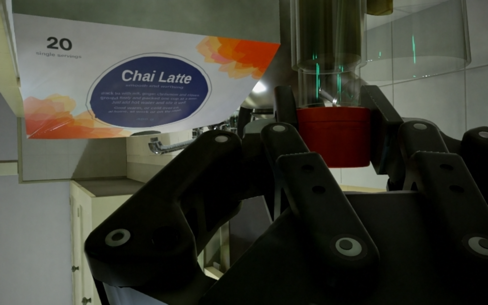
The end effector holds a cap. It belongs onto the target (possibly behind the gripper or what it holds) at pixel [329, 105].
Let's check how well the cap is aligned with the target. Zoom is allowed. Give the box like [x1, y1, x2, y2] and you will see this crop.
[270, 50, 410, 190]
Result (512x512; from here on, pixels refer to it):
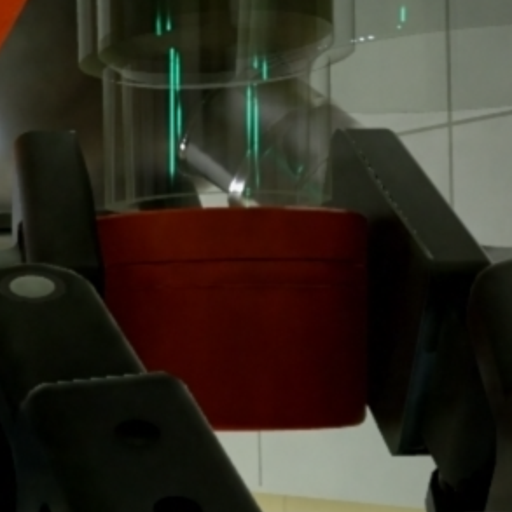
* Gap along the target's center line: 3 mm
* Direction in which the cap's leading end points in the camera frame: [-0.01, -1.00, -0.01]
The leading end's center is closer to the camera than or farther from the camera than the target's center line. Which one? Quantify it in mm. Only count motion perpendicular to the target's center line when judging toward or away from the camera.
Closer, 11 mm
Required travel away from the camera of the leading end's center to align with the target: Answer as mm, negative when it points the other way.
11
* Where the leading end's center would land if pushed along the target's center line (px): (215, 193)
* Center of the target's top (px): (216, 203)
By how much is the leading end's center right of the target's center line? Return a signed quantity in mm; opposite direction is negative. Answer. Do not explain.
0
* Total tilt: 0.4°
